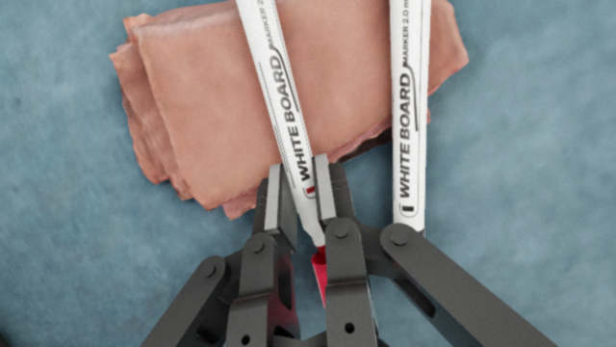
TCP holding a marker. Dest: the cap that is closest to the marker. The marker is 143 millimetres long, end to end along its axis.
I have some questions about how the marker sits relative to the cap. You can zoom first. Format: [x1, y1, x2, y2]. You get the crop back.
[260, 200, 360, 300]
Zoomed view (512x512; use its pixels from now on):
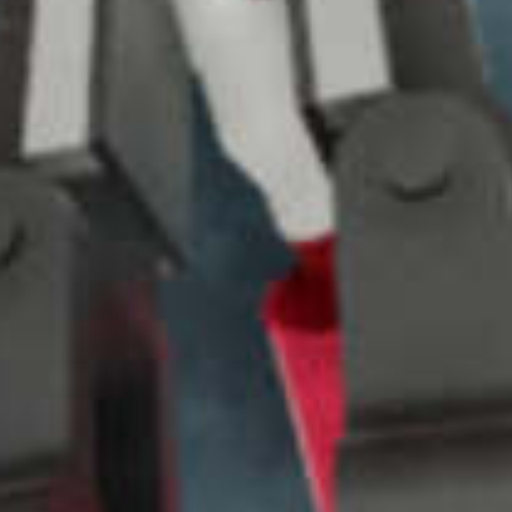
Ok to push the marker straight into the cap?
Yes. It's lined up and straight, so push it straight in.
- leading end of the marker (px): (322, 271)
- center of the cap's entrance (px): (331, 292)
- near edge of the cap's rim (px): (342, 329)
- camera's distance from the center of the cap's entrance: 14.5 cm
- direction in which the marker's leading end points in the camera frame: [0.24, 0.93, 0.28]
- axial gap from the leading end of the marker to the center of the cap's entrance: 1 mm
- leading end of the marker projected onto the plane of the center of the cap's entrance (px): (325, 283)
